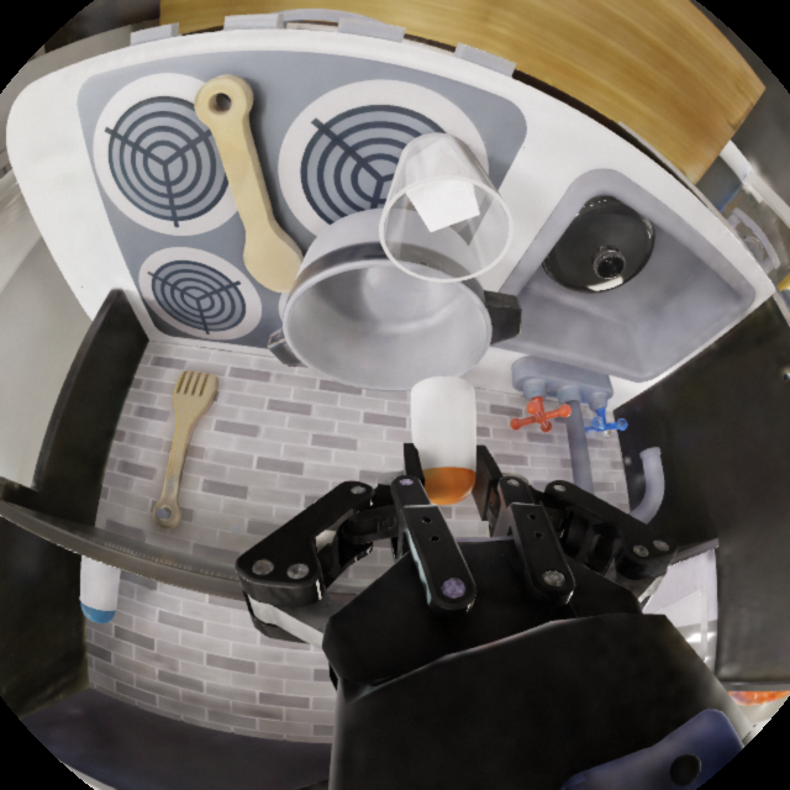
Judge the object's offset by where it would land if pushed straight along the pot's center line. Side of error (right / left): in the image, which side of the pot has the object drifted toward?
Right
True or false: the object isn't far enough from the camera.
True
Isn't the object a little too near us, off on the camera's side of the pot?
Yes
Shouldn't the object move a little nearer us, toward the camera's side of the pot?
No
